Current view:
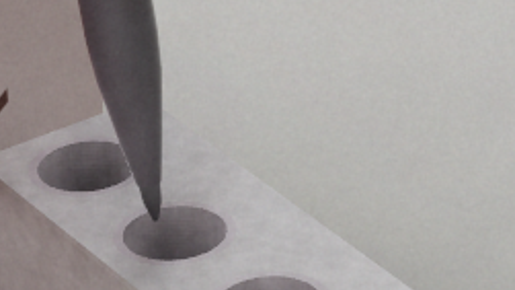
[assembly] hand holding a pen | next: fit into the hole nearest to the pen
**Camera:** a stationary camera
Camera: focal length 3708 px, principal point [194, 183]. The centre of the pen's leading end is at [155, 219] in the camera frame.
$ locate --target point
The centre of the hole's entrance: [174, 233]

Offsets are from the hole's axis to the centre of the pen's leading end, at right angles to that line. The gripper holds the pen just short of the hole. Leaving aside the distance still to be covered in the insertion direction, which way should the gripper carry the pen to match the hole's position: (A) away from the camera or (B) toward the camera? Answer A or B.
B
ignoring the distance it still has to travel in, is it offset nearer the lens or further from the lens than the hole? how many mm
further from the lens, 3.3 mm
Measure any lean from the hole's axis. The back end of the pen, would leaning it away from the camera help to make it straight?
No
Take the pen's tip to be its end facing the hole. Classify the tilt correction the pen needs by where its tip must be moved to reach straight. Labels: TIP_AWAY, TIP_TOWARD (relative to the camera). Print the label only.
TIP_AWAY
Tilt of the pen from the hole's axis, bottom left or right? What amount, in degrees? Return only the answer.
4° right
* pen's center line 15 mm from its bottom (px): [135, 103]
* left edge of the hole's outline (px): [122, 238]
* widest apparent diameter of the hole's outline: 105 px
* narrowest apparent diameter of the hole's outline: 54 px
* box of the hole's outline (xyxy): [122, 206, 227, 260]
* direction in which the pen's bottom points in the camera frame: [0.15, 0.87, 0.47]
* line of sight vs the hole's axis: 59°
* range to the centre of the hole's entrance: 42.0 cm
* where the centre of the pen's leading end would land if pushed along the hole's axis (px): [155, 220]
